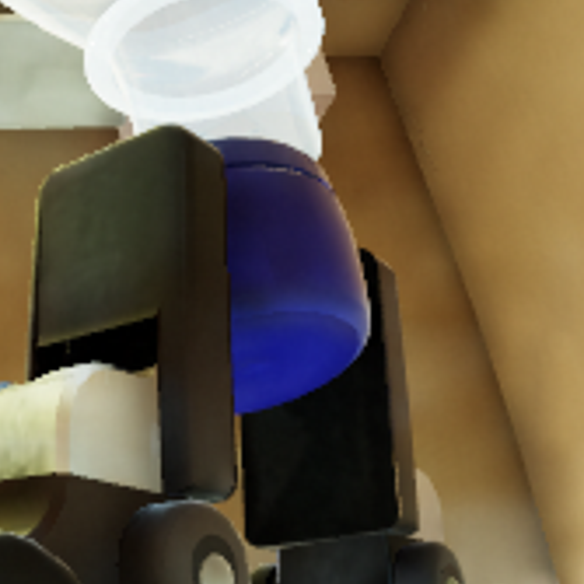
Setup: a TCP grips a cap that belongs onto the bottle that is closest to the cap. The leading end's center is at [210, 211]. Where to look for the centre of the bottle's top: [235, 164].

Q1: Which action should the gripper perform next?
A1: Tilt the cap's tail end 7 degrees away from the camera, pivoting on its leading end. Shift the cap 4.4 mm right. Then push it straight on.
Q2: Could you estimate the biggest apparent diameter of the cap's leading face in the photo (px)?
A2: 242 px
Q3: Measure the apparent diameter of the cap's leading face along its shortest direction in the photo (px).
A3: 137 px
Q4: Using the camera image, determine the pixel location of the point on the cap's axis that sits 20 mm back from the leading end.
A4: [246, 352]
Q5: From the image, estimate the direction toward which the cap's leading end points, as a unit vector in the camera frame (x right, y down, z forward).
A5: [-0.21, -0.74, 0.64]
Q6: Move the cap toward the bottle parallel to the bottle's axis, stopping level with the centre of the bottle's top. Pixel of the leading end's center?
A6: [202, 175]
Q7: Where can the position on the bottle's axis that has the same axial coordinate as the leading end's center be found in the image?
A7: [244, 200]
